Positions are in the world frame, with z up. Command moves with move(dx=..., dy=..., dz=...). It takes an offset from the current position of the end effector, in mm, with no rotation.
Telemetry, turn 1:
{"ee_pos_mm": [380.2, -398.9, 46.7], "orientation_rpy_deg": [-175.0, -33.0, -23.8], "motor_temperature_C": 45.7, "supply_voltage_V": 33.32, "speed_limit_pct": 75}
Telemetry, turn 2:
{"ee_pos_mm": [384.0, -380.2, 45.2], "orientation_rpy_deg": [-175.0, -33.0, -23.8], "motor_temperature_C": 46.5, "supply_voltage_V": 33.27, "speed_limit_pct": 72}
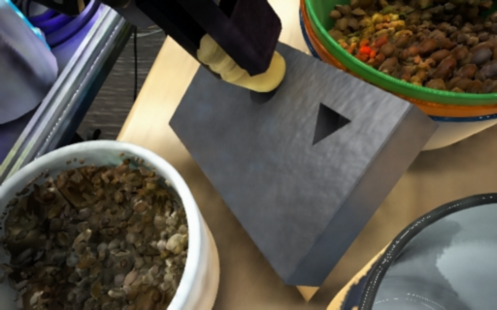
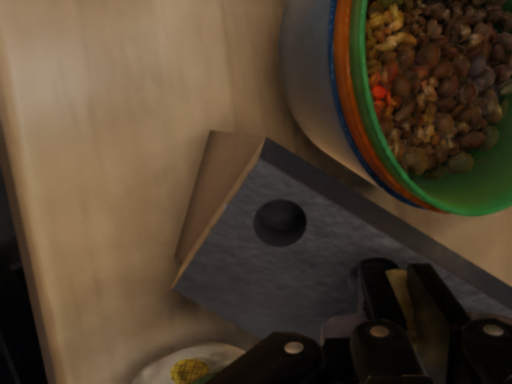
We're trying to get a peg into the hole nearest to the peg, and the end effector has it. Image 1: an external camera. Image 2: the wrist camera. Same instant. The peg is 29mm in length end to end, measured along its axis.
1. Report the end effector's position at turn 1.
[380.2, -398.9, 46.7]
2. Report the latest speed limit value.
72%
